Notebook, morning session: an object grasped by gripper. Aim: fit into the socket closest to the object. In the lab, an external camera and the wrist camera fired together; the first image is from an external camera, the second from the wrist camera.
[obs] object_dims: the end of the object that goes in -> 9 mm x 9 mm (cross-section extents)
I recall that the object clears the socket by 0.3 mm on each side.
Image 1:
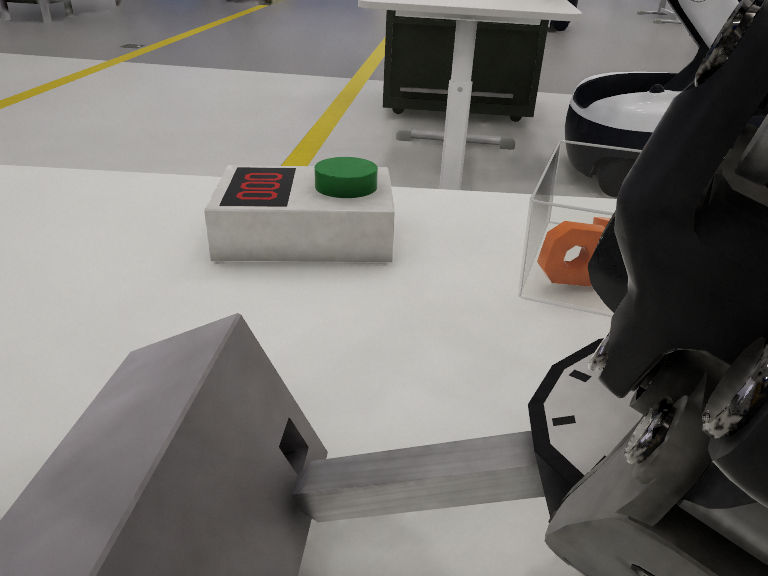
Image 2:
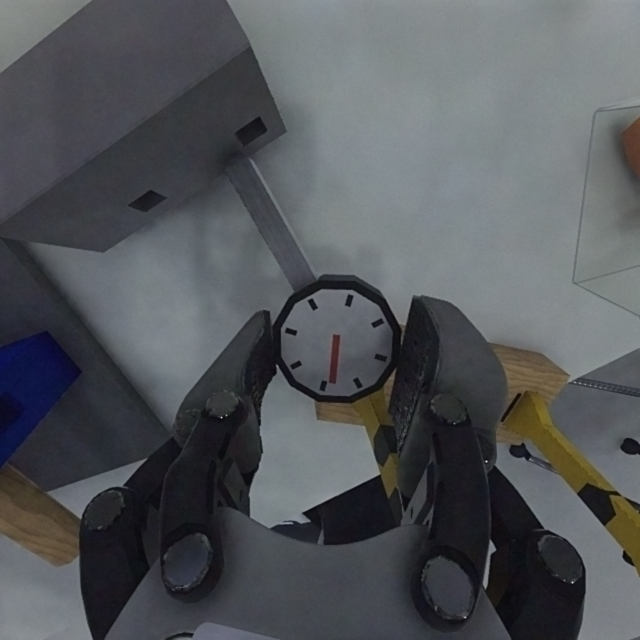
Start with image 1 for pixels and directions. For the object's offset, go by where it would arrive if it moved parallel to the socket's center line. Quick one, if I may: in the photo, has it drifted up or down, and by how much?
Down, 9 mm

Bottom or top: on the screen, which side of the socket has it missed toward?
bottom

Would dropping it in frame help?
No

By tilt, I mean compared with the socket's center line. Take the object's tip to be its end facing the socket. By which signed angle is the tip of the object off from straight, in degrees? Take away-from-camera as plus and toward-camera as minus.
-4.5°

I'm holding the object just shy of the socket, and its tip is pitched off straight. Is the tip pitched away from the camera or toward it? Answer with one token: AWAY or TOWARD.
TOWARD

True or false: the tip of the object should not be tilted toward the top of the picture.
True

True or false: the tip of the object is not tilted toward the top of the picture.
False

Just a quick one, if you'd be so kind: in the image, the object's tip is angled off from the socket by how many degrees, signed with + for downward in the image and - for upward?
-6.7°

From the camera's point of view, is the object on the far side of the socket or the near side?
The near side

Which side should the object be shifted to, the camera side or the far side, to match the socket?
The far side, 4 mm.

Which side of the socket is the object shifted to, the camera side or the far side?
The camera side, 4 mm.
